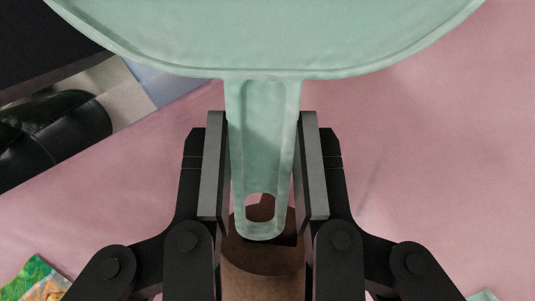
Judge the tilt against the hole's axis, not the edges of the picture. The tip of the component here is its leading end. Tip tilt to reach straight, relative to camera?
10° toward the camera.
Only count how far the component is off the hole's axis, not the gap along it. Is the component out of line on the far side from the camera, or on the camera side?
On the camera side, 2.1 mm.
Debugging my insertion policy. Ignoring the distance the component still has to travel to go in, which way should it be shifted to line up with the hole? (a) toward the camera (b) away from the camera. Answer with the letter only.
b
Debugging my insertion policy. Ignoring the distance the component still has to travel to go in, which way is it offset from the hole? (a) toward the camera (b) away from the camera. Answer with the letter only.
a
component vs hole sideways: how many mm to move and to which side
4.3 mm, right
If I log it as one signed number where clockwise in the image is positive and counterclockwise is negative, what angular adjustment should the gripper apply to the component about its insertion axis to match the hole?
8°
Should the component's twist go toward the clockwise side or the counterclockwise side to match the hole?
clockwise
